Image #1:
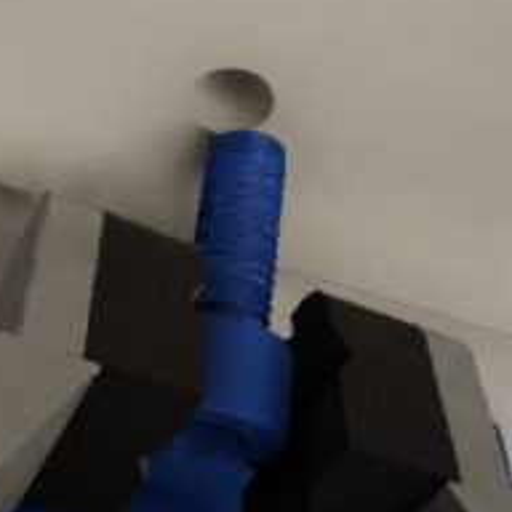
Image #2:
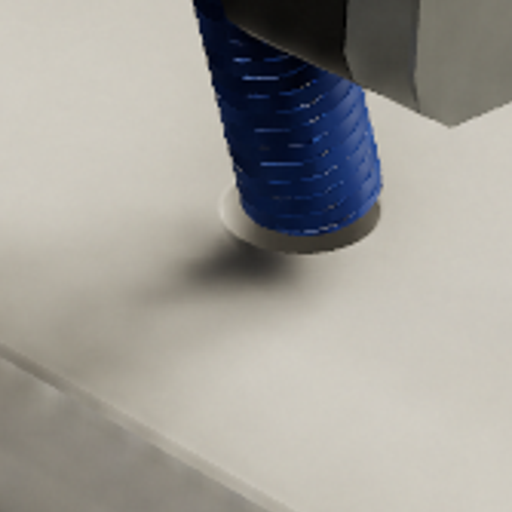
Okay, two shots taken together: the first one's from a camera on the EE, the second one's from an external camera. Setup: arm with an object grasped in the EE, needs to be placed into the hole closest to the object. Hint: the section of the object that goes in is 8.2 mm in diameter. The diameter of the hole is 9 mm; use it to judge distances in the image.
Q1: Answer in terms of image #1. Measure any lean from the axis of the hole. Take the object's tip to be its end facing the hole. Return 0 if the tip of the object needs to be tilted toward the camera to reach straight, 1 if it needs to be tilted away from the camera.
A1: 1

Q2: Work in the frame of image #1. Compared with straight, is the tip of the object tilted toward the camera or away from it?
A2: The tip is tilted 11.4° toward the camera.

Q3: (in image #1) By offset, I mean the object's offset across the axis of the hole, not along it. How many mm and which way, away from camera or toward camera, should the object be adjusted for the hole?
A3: 3.6 mm toward the camera.

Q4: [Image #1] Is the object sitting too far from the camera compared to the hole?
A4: Yes

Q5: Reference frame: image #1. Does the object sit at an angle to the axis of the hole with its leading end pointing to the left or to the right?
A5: right

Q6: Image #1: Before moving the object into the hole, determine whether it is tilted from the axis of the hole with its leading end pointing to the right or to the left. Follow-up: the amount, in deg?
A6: 8.7° right

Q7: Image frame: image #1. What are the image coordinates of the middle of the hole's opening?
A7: [229, 102]

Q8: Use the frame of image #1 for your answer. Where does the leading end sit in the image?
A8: [247, 152]

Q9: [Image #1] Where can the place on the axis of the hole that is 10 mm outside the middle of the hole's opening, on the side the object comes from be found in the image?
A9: [231, 173]

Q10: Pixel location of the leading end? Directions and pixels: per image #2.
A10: [312, 192]

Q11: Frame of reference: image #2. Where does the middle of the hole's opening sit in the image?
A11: [300, 208]

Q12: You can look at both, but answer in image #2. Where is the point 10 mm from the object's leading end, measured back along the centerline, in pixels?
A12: [281, 61]

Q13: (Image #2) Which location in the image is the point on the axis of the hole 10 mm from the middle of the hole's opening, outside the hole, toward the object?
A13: [305, 61]

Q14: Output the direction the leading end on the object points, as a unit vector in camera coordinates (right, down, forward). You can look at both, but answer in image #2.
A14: [0.14, 0.76, 0.63]

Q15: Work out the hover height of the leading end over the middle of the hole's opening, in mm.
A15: 3.7

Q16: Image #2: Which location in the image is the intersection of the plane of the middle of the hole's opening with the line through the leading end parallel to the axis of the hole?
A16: [311, 246]

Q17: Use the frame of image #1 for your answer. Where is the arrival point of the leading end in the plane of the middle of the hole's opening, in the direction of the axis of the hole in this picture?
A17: [246, 127]
